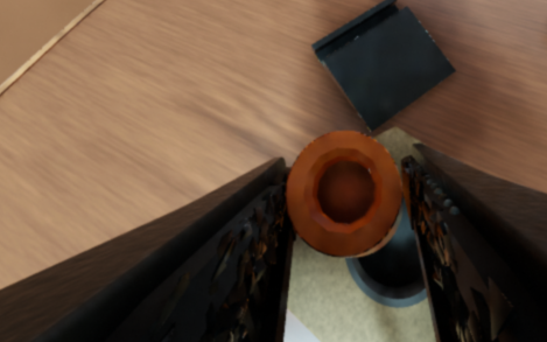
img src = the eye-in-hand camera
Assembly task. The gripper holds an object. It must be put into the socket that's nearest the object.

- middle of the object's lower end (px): (353, 197)
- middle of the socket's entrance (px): (394, 242)
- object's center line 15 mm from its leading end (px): (348, 193)
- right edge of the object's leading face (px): (403, 197)
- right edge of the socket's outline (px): (440, 242)
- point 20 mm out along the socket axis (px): (396, 247)
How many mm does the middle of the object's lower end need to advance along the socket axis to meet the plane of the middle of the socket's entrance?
Hard to tell when looking along the axis: roughly 15 to 27 mm. A look from the side would help.
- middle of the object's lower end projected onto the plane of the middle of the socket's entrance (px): (358, 201)
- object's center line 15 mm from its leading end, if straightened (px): (348, 193)
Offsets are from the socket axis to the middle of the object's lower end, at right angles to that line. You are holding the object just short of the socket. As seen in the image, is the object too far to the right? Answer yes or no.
No
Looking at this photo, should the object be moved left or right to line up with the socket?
It should be moved right.
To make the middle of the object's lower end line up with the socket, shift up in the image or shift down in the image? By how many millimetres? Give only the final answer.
12.8 mm down
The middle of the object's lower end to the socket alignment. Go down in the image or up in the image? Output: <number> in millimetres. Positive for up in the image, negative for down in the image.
-12.8
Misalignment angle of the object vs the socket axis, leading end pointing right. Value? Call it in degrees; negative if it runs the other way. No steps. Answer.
-1
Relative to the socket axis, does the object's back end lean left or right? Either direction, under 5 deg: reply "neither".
neither
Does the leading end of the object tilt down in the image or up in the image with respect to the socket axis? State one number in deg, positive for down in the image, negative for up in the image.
+1
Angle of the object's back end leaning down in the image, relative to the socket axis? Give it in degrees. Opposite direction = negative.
-1
